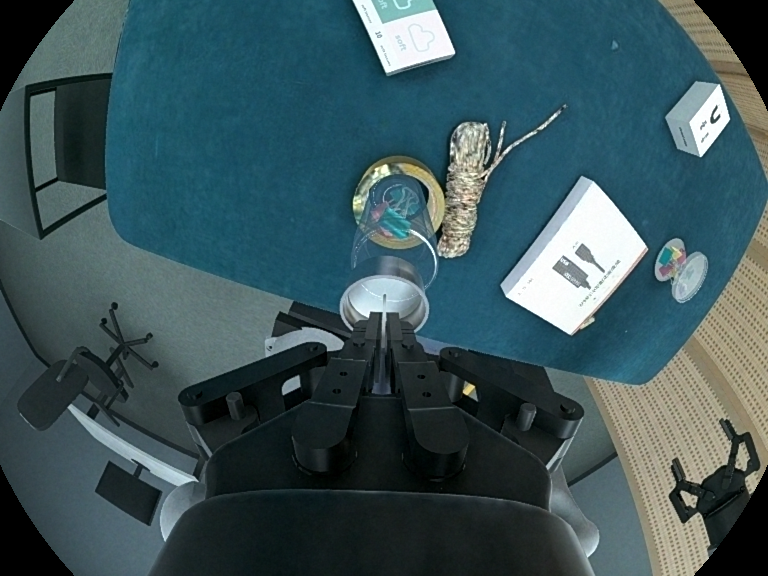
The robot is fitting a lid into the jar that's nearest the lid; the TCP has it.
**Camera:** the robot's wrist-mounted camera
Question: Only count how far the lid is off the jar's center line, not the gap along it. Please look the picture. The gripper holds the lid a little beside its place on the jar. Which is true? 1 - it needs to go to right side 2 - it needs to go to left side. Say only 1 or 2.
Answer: 1
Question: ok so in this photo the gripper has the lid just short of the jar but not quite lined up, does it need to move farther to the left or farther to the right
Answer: farther to the right
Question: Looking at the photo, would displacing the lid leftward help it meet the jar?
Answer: No
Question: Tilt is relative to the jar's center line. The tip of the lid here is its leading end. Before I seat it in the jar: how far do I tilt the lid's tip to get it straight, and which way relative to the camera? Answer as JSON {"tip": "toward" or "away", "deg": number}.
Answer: {"tip": "away", "deg": 4.9}
